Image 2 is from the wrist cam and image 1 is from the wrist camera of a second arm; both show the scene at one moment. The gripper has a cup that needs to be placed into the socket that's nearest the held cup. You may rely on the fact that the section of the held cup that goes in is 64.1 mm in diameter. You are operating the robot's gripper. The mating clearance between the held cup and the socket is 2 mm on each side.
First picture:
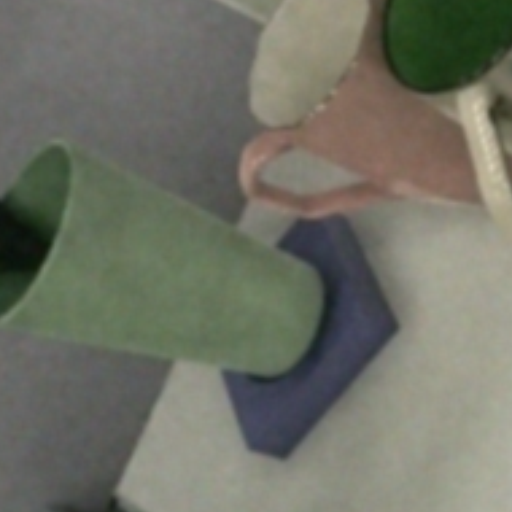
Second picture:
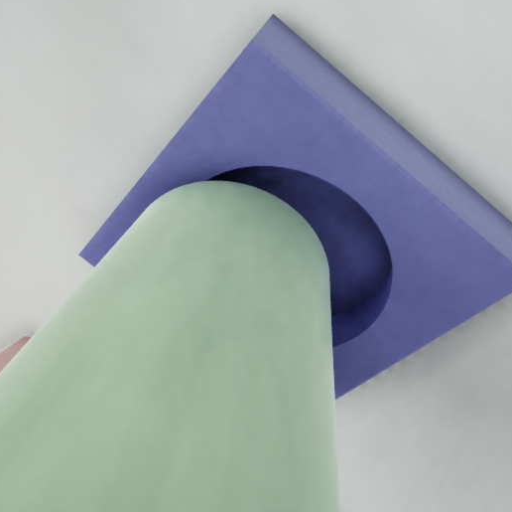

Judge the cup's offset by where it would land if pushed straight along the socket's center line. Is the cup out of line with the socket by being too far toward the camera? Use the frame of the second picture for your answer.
No

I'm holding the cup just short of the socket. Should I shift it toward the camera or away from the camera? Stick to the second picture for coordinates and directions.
I should shift it toward the camera.

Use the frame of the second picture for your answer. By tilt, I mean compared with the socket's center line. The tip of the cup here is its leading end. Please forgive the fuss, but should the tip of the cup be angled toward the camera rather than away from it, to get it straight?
Yes

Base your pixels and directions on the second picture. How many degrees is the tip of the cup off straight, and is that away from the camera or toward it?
2°, away from the camera

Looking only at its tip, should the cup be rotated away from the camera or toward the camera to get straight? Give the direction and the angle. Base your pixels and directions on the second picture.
Toward the camera, 2°

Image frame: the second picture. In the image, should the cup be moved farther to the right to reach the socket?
Yes

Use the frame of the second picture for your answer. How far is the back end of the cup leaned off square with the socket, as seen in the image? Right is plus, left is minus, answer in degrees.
3°
